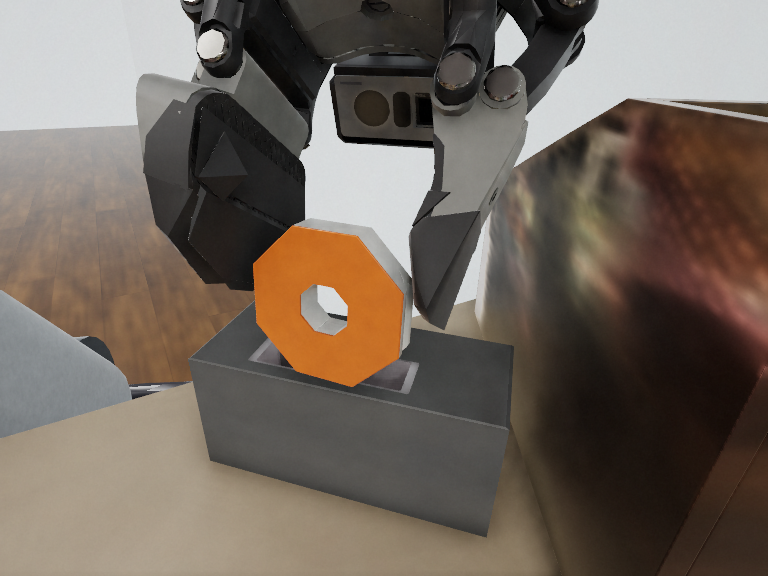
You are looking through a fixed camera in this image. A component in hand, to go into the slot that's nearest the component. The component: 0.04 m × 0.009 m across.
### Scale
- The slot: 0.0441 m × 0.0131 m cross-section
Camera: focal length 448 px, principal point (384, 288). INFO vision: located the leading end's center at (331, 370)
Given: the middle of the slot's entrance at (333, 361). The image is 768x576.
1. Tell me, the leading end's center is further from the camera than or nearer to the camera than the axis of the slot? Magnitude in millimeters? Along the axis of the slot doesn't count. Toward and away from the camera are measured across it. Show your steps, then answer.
Leading end at (331, 370), slot at (333, 361)
Gap along the axis ≈ 5.1 mm
Pushed straight in, it lands at (331, 385)
Its miss has a component of 23.9 px nearer to the camera
Scale that way ≈ 2.22 px/mm
Offset = 23.9 / 2.22 = 10.8 mm
Answer: nearer, 10.8 mm
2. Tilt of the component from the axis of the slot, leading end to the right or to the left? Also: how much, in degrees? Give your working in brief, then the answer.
Leading end at (331, 370)
30 mm back along its center line: (332, 266)
If it were straight, that would be at (327, 270)
The difference has a component of 4.5 px to the right
At about 4.18 px/mm, that's 4.5 / 4.18 = 1.1 mm
Its back end leans asin(1.1 / 30) = 2° that way, so its leading end points to the left
Answer: left, 2°
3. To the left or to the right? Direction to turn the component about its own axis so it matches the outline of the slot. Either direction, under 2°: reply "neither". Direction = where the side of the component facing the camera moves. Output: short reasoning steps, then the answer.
Across its leading end, its midline runs from (299, 362) to (364, 380)
Matched to the slot, that would run from (297, 363) to (365, 378)
So it's rolled about 5° to the left
Answer: right
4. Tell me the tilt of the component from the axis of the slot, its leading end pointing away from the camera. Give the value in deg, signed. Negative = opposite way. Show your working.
If it were straight, the component would be seen about 52° from end-on
It's seen about 57° from end-on
Its back end leans 57 - 52 = 5° further from the camera, so its leading end points nearer to the camera
Answer: -5
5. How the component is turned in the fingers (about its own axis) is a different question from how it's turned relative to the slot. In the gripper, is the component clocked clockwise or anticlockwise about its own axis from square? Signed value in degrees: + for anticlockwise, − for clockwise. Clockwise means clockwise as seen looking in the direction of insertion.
-6
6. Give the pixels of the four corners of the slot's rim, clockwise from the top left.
(277, 336), (411, 363), (400, 391), (255, 360)
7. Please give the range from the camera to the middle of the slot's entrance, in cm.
13.5 cm
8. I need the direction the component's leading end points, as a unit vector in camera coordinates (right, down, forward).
[-0.05, 0.92, 0.39]
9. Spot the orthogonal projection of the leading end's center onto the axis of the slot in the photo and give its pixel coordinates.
(333, 347)
